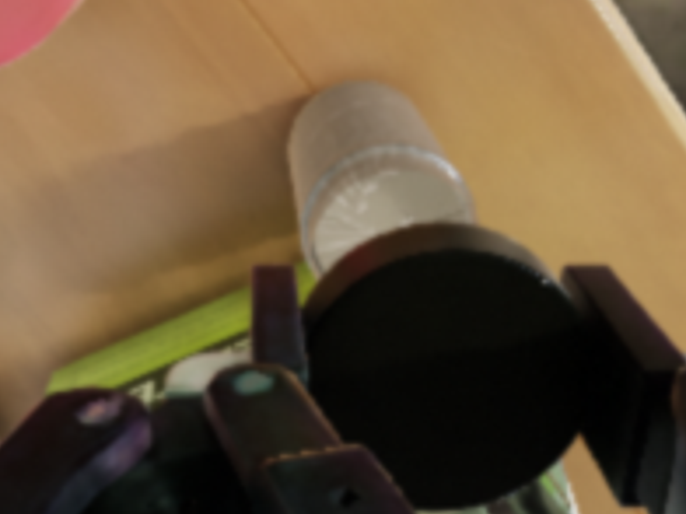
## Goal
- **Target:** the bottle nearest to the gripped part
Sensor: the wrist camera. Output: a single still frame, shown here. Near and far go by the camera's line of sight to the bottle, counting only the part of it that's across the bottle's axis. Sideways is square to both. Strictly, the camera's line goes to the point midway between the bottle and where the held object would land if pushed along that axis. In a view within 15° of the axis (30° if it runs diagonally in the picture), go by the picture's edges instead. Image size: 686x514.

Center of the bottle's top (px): (390, 234)
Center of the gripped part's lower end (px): (431, 352)
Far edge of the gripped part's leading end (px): (473, 463)
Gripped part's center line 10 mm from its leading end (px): (443, 383)
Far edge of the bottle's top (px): (414, 299)
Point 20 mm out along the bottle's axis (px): (402, 266)
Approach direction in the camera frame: [0.01, -0.38, 0.92]
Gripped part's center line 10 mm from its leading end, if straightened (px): (443, 383)
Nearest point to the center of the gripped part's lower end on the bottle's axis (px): (458, 415)
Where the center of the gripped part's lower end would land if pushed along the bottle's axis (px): (370, 188)
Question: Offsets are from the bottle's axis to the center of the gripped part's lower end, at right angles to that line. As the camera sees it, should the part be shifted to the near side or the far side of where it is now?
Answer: the far side
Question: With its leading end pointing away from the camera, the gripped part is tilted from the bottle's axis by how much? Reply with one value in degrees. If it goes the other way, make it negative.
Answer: 0
